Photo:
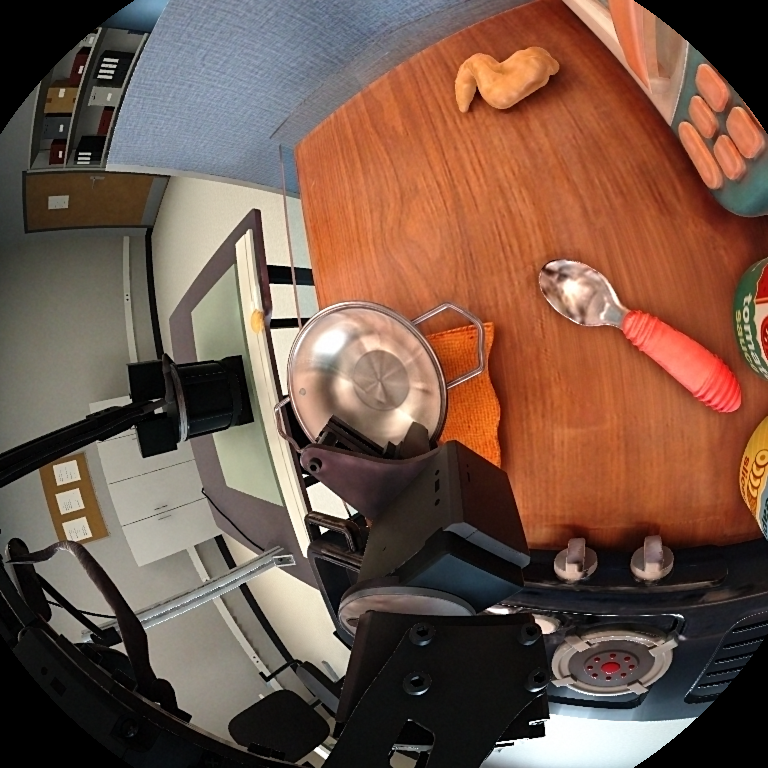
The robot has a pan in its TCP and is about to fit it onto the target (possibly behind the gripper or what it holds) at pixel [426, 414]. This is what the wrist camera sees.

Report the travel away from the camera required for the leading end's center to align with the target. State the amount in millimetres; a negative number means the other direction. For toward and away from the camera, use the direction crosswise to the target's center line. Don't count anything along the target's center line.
-6.5

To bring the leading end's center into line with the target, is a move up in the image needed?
No

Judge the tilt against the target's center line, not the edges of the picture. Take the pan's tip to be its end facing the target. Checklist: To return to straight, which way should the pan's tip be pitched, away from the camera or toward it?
The tip should be pitched 11° toward the camera.

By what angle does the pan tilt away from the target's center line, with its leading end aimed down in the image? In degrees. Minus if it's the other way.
-9

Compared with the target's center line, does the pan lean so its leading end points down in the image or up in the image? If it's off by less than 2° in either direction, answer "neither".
Up

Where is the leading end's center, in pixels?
(381, 381)

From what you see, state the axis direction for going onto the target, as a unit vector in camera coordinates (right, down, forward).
[0.62, -0.16, 0.77]

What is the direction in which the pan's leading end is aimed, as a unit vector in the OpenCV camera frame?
[0.42, -0.25, 0.87]

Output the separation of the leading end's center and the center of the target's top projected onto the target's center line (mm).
25.6 mm

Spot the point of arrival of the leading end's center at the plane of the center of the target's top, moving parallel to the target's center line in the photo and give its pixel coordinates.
(404, 375)
